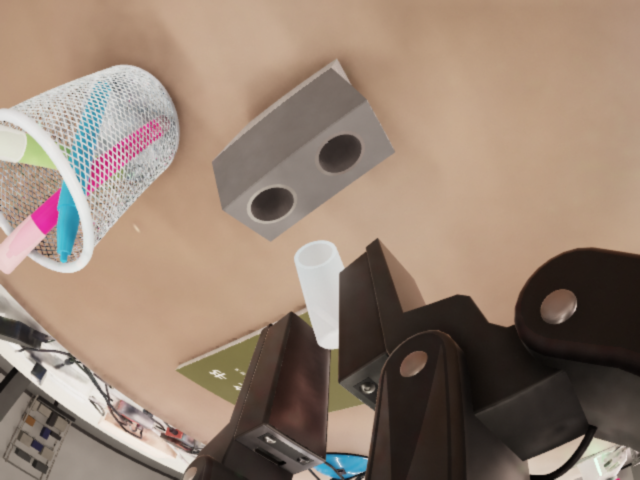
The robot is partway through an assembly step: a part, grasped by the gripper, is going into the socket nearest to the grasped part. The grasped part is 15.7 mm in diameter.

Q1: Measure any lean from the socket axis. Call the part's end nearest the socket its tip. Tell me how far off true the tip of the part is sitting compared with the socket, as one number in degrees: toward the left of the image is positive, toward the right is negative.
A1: -5°

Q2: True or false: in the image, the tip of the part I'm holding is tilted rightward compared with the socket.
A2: True

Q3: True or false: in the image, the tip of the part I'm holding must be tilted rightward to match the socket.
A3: False

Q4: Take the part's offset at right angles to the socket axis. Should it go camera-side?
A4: Yes.

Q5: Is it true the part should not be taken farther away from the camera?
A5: Yes

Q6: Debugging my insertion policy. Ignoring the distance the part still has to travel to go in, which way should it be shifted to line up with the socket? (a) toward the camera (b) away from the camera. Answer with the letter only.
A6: a

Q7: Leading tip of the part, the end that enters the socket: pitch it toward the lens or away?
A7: Toward the lens

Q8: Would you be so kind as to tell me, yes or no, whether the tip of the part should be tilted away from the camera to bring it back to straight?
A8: No

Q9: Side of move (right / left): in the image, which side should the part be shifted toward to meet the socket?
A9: Left
